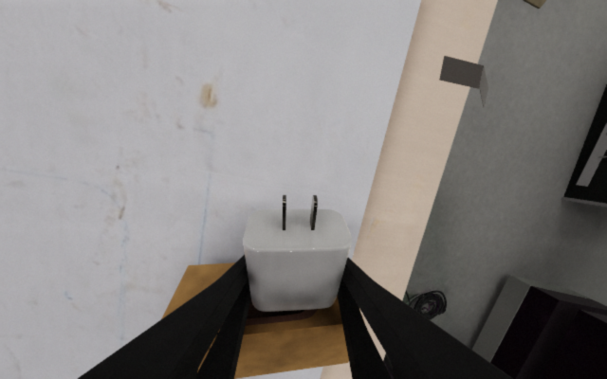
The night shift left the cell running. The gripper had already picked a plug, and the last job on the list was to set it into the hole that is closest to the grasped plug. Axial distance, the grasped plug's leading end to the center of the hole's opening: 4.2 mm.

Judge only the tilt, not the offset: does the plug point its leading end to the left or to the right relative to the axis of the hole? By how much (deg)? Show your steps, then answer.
Leading end at [294, 287]
50 mm back along its center line: [298, 223]
If it were straight, that would be at [298, 220]
The difference has a component of 0.7 px to the left
At about 2.15 px/mm, that's 0.7 / 2.15 = 0.3 mm
Its rear end leans asin(0.3 / 50) = 0° that way
Answer: 0°
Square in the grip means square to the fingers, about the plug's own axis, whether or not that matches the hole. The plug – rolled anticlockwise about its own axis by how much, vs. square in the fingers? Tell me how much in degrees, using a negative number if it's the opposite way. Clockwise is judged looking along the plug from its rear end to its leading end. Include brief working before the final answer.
Across its leading end, its midline runs from [254, 288] to [332, 285]
Square in the fingers, that would run from [254, 286] to [332, 287]
So it's rolled about 3° anticlockwise
Answer: 3
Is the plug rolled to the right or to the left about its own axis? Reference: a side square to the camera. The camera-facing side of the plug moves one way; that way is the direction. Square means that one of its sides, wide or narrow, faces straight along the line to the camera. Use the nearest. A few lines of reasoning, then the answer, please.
Across its leading end, its midline runs from [254, 288] to [332, 285]
Square to the camera, that would run from [255, 284] to [333, 289]
So it's rolled about 6° to the right
Answer: right
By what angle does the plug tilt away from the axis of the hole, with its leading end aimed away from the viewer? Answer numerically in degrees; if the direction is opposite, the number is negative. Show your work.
If it were straight, the plug would be seen about 34° from end-on
It's seen about 31° from end-on
Its rear end leans 34 - 31 = 3° toward the viewer, so its leading end points away from the viewer
Answer: 3
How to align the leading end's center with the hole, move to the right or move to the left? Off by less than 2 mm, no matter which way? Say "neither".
left
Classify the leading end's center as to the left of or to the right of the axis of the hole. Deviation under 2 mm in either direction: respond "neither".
right
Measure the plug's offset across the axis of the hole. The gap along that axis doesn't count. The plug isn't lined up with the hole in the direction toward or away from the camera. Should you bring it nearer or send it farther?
Farther
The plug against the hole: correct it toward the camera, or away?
away
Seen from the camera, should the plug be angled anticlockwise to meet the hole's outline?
Yes
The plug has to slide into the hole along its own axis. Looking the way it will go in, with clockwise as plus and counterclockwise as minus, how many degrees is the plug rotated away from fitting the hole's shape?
+2°
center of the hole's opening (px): [267, 290]
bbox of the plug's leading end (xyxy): [253, 266, 335, 312]
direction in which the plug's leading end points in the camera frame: [-0.06, 0.86, 0.51]
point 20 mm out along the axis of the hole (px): [266, 268]
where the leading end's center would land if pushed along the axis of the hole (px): [293, 291]
